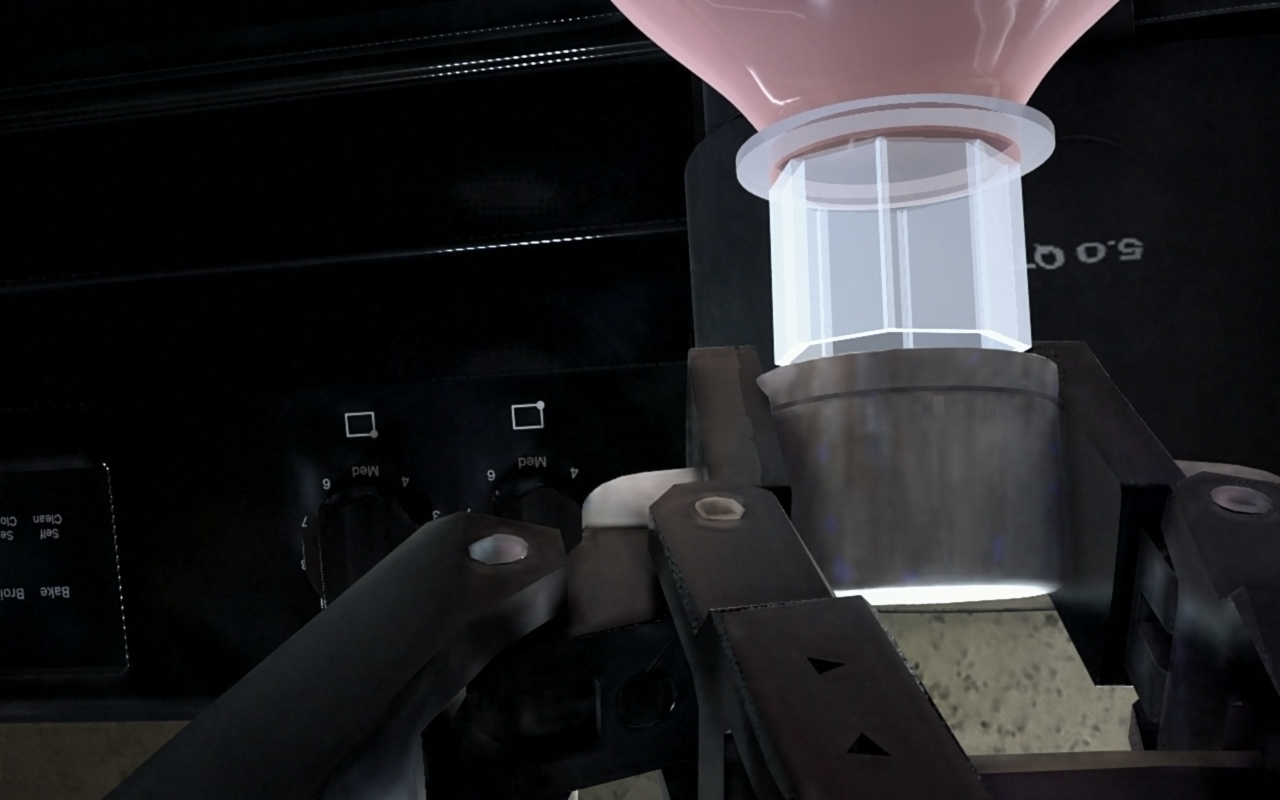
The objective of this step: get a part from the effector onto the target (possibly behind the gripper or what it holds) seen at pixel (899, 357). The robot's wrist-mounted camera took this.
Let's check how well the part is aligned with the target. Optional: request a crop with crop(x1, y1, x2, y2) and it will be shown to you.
crop(650, 220, 1150, 720)
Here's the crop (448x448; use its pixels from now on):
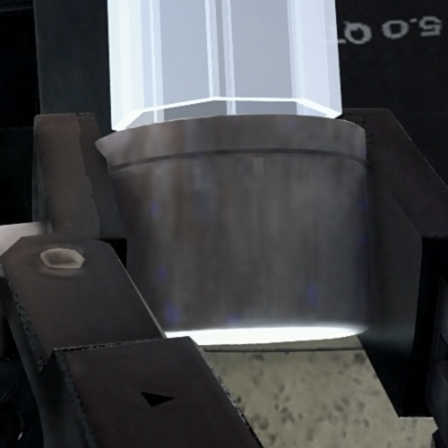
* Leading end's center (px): (225,139)
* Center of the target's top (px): (223,123)
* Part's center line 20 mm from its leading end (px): (236,308)
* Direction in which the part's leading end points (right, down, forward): [-0.03, -0.98, 0.20]
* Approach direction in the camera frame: [-0.02, -0.98, 0.19]
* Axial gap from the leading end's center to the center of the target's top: 2 mm
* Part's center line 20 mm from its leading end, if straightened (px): (234,308)
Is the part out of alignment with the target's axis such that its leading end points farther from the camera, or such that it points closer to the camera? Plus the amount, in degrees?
0°
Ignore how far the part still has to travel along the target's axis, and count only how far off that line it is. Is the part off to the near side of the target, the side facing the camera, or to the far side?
far
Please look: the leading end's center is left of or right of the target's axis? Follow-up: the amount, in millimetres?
0 mm
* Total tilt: 1°
